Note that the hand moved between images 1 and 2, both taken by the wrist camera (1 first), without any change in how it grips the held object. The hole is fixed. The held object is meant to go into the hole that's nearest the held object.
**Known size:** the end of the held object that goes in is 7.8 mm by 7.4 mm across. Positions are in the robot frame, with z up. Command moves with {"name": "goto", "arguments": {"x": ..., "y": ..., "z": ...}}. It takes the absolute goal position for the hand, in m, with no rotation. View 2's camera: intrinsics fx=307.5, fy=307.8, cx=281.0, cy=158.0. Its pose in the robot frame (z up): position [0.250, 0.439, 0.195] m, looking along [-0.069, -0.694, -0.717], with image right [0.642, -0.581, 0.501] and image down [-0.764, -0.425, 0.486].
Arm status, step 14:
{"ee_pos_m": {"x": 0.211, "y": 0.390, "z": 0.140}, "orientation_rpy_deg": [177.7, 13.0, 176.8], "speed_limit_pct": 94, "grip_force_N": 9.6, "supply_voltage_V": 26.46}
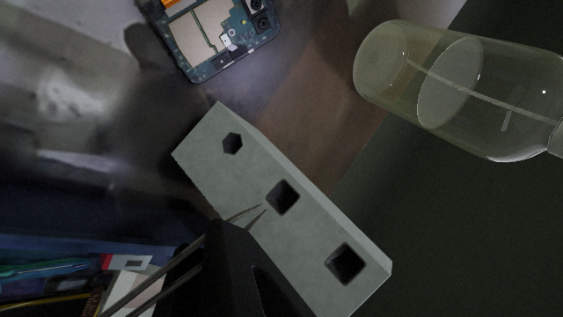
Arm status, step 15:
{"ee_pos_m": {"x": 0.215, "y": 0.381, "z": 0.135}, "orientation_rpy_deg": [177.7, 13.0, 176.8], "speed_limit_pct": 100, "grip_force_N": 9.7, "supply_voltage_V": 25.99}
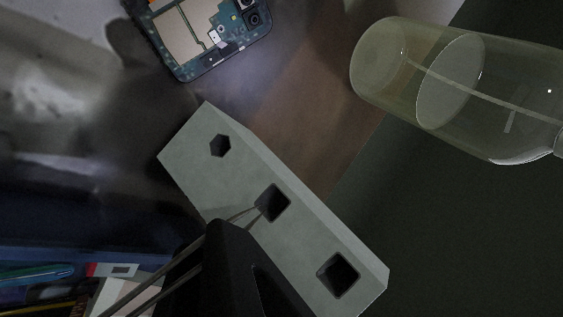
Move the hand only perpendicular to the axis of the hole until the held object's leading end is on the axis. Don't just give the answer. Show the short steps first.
Now at {"x": 0.215, "y": 0.381, "z": 0.135}
Move by {"x": 0.002, "y": 0.001, "z": -0.002}
x: 0.215 + 0.002 = 0.217
y: 0.381 + 0.001 = 0.382
z: 0.135 - 0.002 = 0.133
So: {"name": "goto", "arguments": {"x": 0.217, "y": 0.382, "z": 0.133}}

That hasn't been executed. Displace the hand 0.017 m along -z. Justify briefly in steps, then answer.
Now at {"x": 0.215, "y": 0.381, "z": 0.135}
Move by {"x": 0.000, "y": 0.000, "z": -0.017}
x: 0.215 + 0.000 = 0.215
y: 0.381 + 0.000 = 0.381
z: 0.135 - 0.017 = 0.118
So: {"name": "goto", "arguments": {"x": 0.215, "y": 0.381, "z": 0.118}}

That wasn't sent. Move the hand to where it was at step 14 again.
{"name": "goto", "arguments": {"x": 0.211, "y": 0.390, "z": 0.140}}
